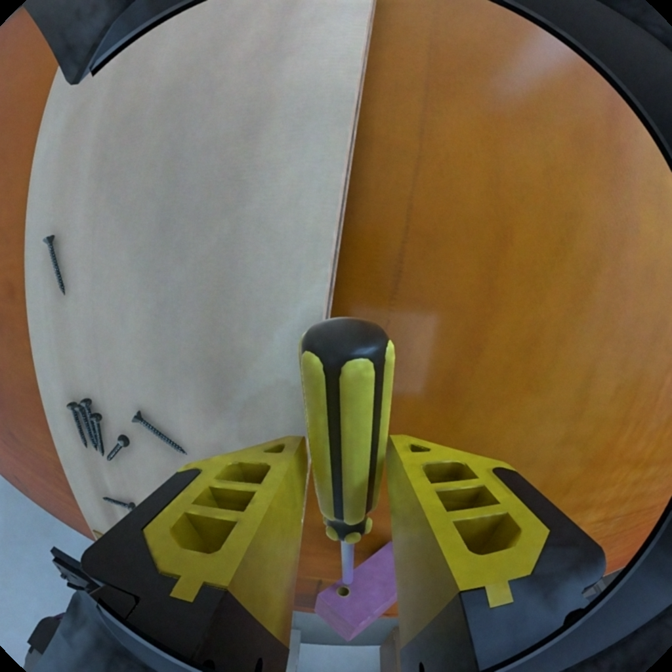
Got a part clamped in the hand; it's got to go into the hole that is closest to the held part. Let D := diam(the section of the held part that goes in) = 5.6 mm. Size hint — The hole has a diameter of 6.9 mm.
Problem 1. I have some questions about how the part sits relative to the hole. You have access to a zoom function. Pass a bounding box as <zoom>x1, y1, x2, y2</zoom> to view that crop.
<zoom>280, 530, 380, 630</zoom>
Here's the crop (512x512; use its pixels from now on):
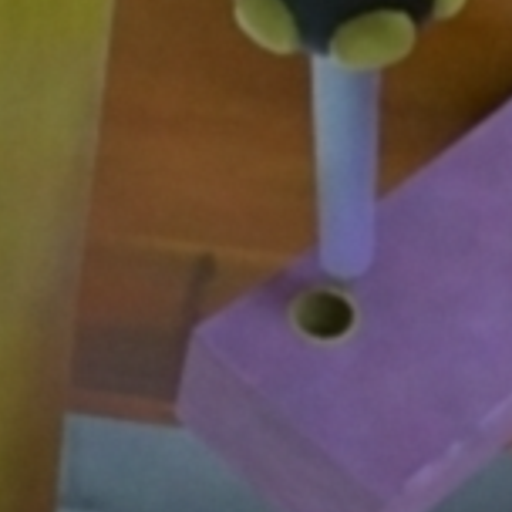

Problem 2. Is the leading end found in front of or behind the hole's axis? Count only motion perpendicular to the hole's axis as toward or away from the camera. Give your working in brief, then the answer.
Leading end at (346, 289), hole at (324, 315)
Gap along the axis ≈ 3.6 mm
Pushed straight in, it lands at (341, 302)
Its miss has a component of 16.2 px away from the viewer
Scale that way ≈ 6.87 px/mm
Offset = 16.2 / 6.87 = 2.4 mm
Final answer: behind

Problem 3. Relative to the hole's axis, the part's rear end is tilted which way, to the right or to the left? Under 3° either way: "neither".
left

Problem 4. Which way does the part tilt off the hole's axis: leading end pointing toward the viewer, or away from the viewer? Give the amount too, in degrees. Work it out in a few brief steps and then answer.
Leading end at (346, 289)
50 mm back along its center line: (346, 132)
If it were straight, that would be at (424, 50)
The difference has a component of 89.8 px toward the viewer
At about 8.08 px/mm, that's 89.8 / 8.08 = 11.1 mm
Its rear end leans asin(11.1 / 50) = 13° that way, so its leading end points away from the viewer
Final answer: 13° away

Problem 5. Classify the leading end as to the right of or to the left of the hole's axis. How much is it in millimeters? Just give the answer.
1.5 mm right

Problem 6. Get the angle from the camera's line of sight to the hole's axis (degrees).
29

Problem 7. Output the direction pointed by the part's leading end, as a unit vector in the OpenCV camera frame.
[0.03, 0.89, 0.45]

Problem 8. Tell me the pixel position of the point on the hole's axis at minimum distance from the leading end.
(328, 301)

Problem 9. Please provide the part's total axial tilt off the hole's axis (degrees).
14
